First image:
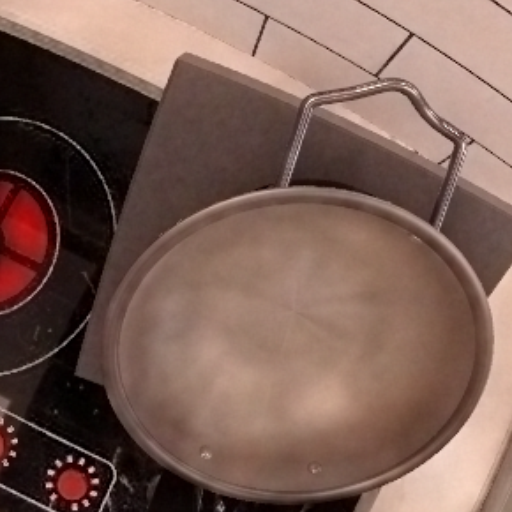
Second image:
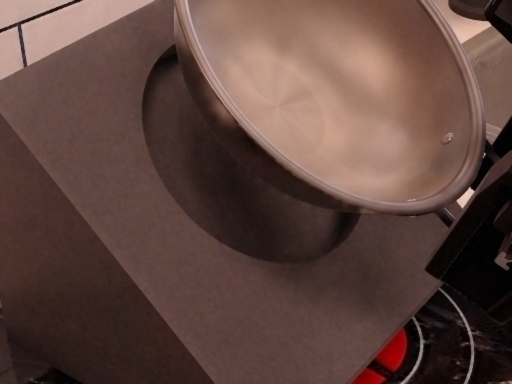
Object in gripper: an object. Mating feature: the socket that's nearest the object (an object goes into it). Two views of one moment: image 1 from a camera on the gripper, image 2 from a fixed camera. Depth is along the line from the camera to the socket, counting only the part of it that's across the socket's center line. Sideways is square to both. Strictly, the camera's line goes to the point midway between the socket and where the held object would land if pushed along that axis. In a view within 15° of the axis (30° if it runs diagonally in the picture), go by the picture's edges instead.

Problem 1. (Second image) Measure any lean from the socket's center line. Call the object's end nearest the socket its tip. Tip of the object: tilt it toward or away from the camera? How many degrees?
Away, 5°
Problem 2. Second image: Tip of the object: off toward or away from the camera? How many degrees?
Toward, 5°
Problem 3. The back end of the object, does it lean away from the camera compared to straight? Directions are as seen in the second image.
Yes
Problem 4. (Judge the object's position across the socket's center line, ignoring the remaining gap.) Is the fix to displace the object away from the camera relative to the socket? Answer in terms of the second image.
Yes
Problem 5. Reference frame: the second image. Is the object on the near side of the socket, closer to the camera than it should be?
Yes
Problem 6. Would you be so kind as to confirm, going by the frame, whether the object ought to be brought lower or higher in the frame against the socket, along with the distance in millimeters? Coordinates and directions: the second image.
Lower, 4 mm
